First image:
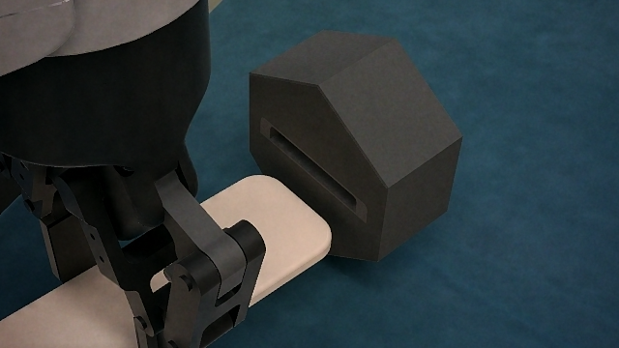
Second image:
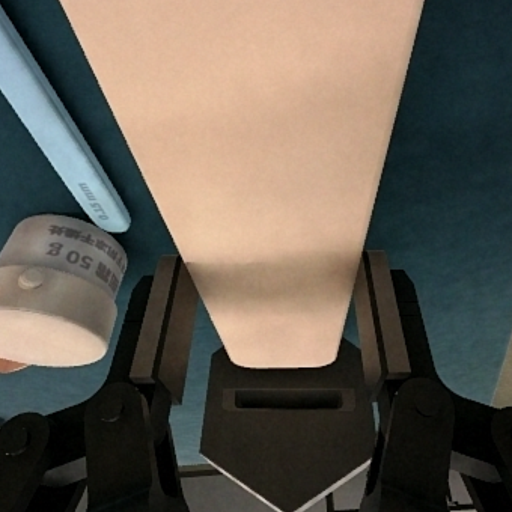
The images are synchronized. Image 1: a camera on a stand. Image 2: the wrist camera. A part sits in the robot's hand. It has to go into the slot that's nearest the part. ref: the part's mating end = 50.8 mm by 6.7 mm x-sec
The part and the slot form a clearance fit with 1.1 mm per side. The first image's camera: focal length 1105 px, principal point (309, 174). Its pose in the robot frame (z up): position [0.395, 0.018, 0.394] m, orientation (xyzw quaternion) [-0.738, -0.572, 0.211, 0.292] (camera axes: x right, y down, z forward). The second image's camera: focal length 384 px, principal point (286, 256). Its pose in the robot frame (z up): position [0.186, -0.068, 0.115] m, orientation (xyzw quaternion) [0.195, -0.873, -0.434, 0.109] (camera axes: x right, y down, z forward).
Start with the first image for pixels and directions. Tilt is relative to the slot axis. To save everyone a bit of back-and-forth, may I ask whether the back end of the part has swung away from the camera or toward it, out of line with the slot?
Toward
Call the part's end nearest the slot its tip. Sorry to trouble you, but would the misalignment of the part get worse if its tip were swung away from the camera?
Yes
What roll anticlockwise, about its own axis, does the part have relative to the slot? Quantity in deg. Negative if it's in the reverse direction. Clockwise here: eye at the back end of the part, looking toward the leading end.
+0.7
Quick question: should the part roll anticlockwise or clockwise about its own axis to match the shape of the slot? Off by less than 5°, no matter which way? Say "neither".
neither
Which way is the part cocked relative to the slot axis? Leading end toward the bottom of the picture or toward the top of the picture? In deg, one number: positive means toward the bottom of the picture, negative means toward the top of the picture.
+1.7
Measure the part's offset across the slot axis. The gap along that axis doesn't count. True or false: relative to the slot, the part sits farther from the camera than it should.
True
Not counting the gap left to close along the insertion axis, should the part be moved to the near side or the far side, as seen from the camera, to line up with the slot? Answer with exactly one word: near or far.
near
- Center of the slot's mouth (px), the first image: (311, 167)
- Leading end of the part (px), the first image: (302, 204)
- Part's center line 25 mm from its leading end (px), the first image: (257, 232)
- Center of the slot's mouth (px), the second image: (288, 399)
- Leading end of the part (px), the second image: (284, 362)
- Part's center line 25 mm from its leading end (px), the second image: (282, 344)
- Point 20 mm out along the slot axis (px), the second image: (287, 386)
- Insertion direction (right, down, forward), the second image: [0.03, 0.60, 0.80]
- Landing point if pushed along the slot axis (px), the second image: (284, 366)
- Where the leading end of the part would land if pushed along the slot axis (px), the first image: (313, 196)
